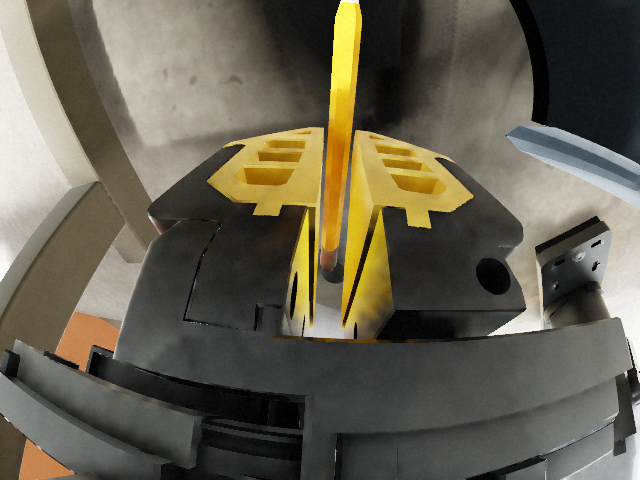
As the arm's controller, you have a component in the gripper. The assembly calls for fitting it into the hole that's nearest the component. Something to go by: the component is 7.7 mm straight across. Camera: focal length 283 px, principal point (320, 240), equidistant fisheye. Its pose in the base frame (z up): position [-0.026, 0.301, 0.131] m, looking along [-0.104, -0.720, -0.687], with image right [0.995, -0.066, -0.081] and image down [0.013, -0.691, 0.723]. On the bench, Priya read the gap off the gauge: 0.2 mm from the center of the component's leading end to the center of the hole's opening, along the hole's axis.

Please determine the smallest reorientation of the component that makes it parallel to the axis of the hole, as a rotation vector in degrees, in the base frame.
[4, -1, -3]

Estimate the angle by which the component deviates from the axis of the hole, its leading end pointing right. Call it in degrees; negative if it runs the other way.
4

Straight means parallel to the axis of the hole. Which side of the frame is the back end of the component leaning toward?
Left

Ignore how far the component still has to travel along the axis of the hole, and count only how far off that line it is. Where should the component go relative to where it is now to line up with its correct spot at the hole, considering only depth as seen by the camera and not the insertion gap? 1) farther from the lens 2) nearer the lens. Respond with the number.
2

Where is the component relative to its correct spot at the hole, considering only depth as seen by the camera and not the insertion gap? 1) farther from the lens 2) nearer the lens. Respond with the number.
1

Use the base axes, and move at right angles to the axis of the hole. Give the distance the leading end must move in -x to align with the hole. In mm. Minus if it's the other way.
-3.5

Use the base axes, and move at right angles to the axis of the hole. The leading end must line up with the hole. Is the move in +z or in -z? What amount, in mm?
+z, 1.8 mm

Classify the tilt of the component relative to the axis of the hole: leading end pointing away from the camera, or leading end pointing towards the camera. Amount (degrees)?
towards, 4 degrees

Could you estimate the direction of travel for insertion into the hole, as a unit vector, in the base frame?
[-0.16, -0.99, 0.00]

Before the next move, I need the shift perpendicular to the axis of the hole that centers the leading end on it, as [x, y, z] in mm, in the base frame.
[3.5, -0.6, 1.8]

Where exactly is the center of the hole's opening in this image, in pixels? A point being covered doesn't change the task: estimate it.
(334, 272)

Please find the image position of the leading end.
(327, 268)

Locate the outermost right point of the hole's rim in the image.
(347, 275)

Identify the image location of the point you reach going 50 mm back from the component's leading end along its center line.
(335, 177)

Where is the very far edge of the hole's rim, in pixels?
(336, 262)

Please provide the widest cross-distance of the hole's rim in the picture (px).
26 px

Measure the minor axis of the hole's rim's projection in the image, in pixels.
21 px

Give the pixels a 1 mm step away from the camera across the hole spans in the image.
1.7

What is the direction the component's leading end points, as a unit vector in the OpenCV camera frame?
[-0.04, 0.74, 0.68]

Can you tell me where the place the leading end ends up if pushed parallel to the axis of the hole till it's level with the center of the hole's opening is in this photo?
(327, 268)

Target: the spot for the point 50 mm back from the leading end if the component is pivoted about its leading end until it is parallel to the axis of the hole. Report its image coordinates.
(343, 183)
